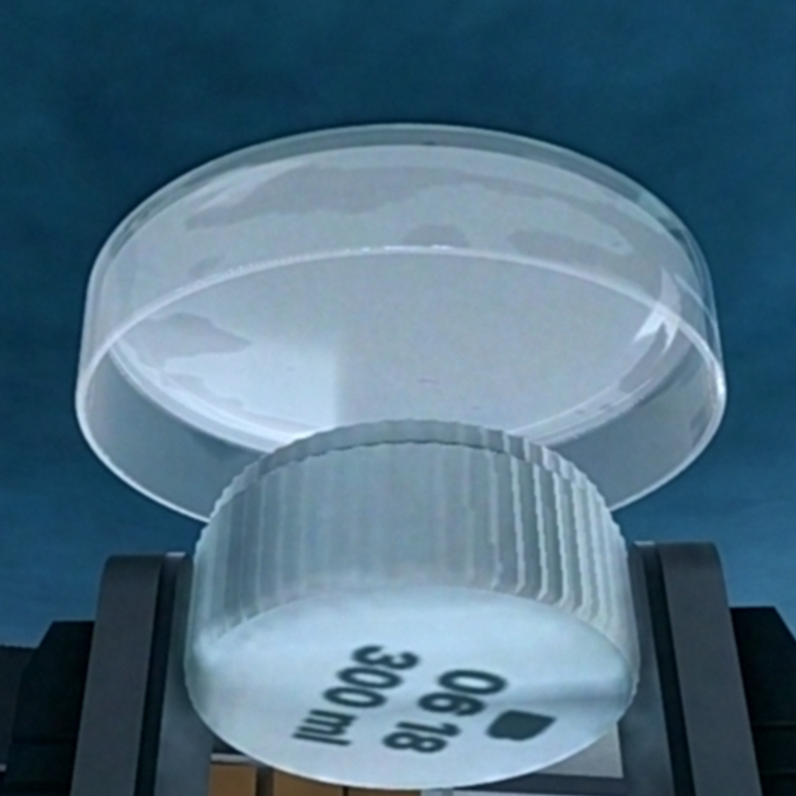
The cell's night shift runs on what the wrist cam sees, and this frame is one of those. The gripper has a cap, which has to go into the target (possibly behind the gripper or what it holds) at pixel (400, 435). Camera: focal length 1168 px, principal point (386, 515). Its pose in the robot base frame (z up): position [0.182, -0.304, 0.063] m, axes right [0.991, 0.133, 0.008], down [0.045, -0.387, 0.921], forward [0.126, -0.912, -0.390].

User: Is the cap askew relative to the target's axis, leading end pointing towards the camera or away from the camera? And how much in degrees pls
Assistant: Away, 12.5 degrees
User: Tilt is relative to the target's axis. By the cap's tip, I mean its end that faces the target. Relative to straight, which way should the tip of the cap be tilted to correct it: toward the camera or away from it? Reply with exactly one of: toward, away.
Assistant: toward
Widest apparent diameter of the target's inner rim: 627 px
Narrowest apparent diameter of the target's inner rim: 291 px
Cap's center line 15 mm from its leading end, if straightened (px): (412, 696)
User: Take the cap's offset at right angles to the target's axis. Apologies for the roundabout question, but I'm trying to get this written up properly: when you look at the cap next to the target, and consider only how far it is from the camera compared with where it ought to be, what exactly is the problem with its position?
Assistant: It's too far from the camera
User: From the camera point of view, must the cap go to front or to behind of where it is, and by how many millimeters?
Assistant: To front, 6.7 mm
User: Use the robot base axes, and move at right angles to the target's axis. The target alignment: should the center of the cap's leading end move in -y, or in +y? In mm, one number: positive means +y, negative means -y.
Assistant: 6.5
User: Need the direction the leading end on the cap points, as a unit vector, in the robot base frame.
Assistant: [0.03, -0.21, -0.98]
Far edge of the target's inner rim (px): (402, 547)
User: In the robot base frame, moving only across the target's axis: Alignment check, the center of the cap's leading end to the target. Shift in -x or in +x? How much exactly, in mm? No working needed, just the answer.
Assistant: -x, 1.8 mm
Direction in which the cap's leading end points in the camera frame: [0.00, -0.81, 0.58]
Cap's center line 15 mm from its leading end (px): (411, 683)
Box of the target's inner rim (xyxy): [85, 254, 711, 546]
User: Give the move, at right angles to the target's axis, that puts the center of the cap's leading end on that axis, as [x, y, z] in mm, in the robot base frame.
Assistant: [-1.8, 6.5, 0.0]
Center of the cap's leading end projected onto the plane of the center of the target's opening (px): (408, 465)
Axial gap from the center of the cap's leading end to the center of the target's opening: 8.6 mm
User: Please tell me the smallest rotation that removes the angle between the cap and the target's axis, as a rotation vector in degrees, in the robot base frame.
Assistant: [12, 2, 0]
